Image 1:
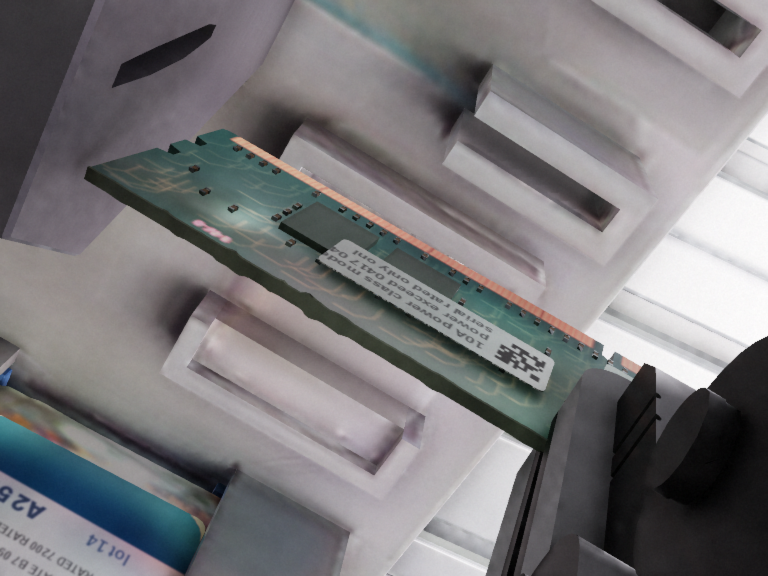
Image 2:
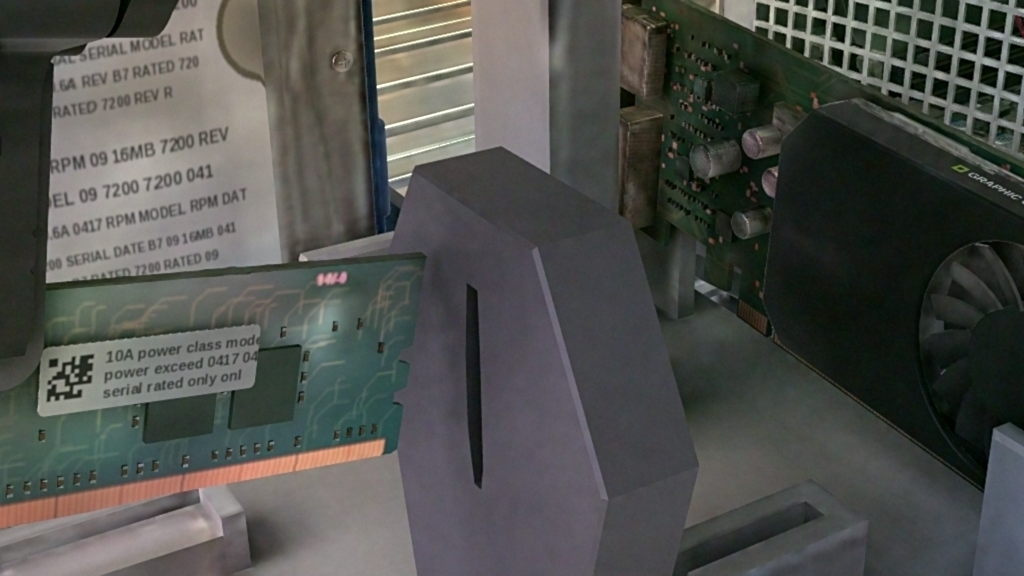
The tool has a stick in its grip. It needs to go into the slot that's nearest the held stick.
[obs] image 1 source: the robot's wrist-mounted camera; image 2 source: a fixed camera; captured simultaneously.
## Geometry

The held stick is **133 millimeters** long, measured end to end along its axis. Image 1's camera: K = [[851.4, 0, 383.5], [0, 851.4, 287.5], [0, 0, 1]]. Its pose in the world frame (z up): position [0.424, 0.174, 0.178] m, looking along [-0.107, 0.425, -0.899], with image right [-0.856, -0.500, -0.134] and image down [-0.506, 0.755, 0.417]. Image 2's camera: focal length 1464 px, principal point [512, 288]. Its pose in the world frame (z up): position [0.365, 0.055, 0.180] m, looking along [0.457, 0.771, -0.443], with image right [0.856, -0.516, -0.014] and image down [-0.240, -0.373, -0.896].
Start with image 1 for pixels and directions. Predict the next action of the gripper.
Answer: Swing the stick's tail end 13 deg away from the viewer, pivoting on its leading end. Shift the stick 10.6 mm toward the top of the picture and 2.3 mm toward the viewer. Then push it straight in.
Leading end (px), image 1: [162, 149]
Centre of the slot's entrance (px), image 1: [170, 53]
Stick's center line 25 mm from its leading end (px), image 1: [332, 249]
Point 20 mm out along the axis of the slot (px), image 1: [313, 140]
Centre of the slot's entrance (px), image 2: [473, 389]
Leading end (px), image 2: [409, 354]
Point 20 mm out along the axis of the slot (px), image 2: [342, 430]
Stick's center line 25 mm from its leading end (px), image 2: [252, 375]
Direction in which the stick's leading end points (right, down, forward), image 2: [0.78, -0.08, 0.62]
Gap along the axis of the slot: 4.4 mm
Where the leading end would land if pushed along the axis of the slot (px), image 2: [436, 346]
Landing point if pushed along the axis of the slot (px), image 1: [131, 130]
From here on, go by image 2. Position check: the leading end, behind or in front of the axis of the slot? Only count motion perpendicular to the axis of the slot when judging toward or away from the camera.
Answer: Behind
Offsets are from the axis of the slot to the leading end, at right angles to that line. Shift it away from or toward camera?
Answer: Toward
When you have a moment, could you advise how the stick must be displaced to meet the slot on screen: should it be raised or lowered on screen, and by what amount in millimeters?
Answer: Lowered, 7.3 mm
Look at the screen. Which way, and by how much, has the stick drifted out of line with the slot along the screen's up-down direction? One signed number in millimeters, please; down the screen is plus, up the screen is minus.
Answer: -7.3 mm
